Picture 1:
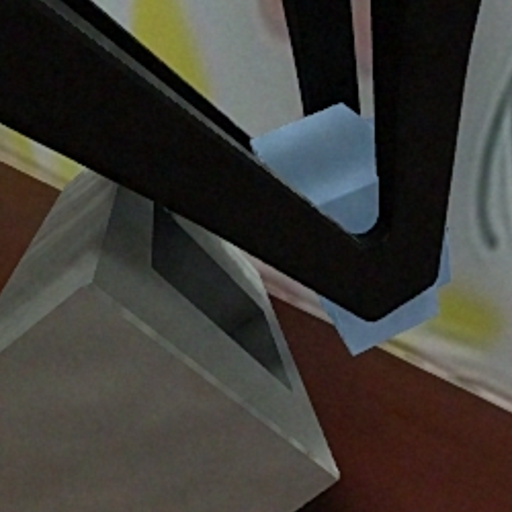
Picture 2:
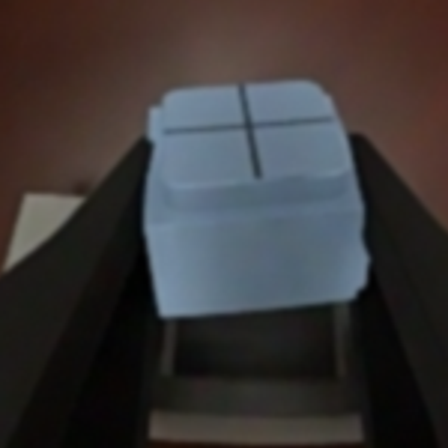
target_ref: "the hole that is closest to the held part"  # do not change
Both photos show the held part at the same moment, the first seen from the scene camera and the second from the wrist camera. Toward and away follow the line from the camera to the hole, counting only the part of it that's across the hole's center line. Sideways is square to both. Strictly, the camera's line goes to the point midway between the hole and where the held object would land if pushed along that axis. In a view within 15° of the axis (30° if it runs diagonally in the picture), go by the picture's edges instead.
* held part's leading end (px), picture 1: [301, 250]
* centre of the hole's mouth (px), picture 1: [222, 294]
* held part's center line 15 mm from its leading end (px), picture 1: [372, 218]
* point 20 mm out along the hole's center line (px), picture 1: [307, 228]
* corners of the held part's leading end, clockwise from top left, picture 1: [248, 139], [298, 212], [353, 357], [303, 273]
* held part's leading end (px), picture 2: [252, 241]
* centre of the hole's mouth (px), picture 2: [254, 299]
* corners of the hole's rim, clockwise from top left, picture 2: [176, 227], [336, 228], [346, 377], [160, 374]
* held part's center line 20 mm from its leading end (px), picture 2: [249, 147]
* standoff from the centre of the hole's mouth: 16.7 mm
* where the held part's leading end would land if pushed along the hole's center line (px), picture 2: [253, 286]
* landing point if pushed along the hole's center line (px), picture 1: [233, 304]
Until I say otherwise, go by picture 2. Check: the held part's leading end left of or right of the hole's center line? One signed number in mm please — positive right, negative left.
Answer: -0.2
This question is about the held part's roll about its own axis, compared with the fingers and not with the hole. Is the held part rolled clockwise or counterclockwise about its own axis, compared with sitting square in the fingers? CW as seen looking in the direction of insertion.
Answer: counterclockwise
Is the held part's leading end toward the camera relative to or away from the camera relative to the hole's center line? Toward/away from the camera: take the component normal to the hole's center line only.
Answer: away
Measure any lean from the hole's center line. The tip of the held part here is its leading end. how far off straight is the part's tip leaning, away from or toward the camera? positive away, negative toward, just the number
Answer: -15°
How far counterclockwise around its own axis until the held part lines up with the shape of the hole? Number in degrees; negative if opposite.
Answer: -8
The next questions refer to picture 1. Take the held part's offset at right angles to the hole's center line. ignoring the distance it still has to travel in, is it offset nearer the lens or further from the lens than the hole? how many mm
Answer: further from the lens, 1.4 mm
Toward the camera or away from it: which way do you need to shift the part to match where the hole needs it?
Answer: Toward
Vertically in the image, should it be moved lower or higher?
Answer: Higher
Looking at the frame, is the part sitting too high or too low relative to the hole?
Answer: Too low
